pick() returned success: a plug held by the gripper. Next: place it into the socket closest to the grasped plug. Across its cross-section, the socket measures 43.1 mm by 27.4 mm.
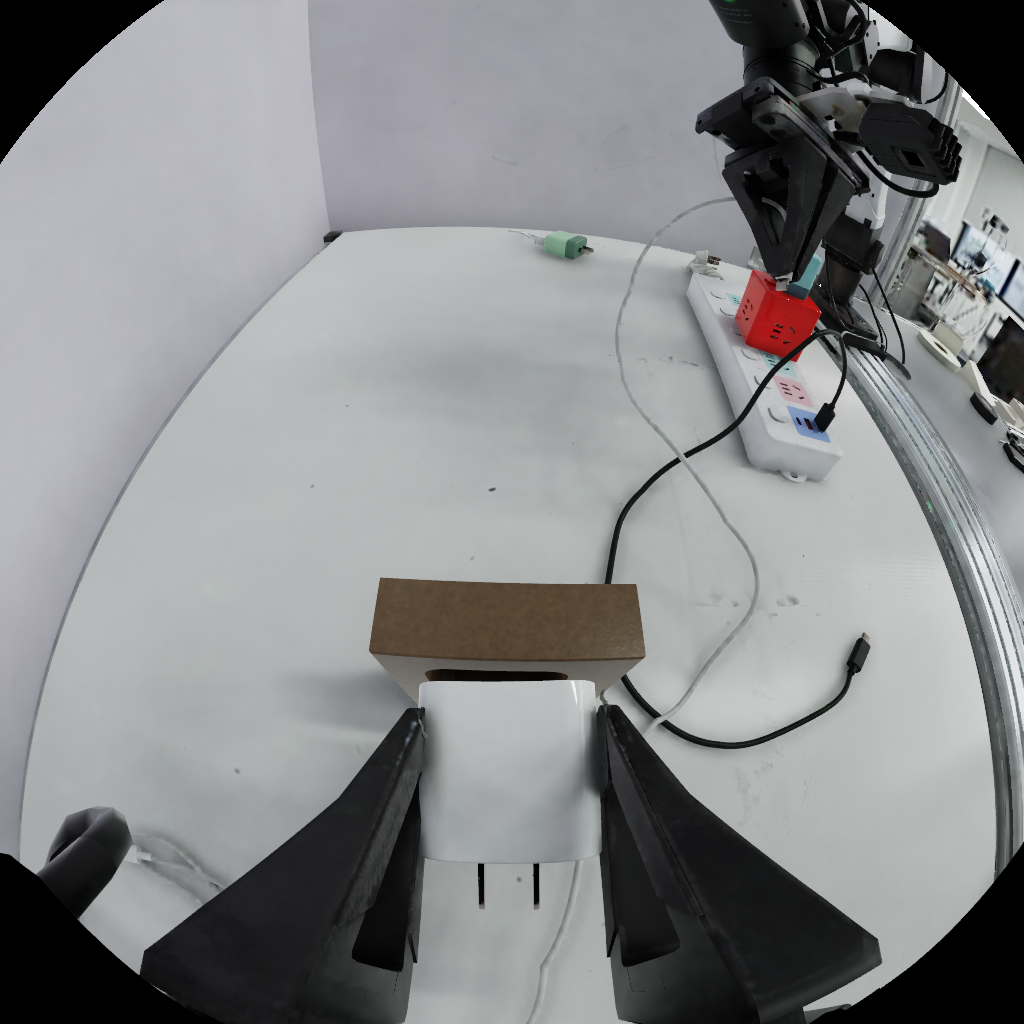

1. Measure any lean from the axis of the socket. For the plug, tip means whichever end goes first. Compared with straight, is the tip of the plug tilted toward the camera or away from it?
The tip is tilted 3° toward the camera.

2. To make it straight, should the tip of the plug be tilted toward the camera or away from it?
The tip should be tilted 3° away from the camera.

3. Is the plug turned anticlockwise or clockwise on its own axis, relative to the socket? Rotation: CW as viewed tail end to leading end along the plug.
Anticlockwise

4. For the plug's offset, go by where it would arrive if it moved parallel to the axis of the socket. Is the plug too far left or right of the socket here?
right

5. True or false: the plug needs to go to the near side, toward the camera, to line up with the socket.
False

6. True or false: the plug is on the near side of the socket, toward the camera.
True

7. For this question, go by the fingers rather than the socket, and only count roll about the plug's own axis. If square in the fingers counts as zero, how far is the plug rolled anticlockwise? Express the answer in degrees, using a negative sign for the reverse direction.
+2
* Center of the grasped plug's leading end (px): (507, 689)
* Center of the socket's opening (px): (496, 681)
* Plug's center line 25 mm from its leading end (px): (508, 786)
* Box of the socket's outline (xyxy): [425, 669, 567, 690]
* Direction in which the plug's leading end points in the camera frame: [-0.01, -0.85, 0.53]
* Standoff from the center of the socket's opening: 7.6 mm
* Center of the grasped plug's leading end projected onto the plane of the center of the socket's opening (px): (507, 661)
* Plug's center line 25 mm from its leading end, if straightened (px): (506, 787)
